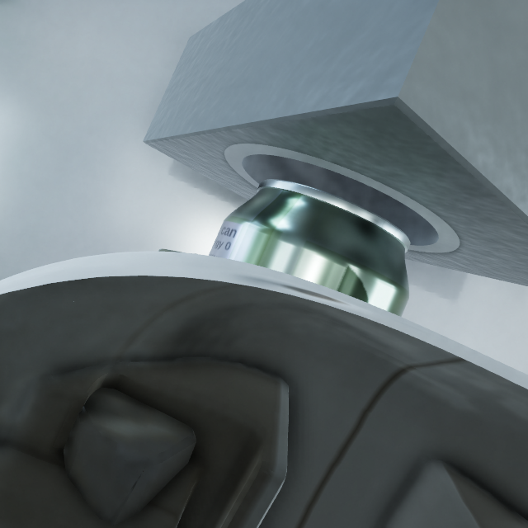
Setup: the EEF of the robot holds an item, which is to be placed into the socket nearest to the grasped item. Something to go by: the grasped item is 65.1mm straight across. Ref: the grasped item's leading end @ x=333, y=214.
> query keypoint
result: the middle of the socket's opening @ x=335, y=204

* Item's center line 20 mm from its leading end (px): x=309, y=269
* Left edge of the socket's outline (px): x=242, y=166
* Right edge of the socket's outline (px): x=433, y=243
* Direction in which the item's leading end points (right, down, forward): [0.40, -0.92, 0.04]
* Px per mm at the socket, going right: 2.9
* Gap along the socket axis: 0.005 m
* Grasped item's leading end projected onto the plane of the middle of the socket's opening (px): x=338, y=202
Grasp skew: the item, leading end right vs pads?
No
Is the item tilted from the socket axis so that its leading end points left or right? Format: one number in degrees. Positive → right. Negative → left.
0.0
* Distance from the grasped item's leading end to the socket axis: 0.004 m
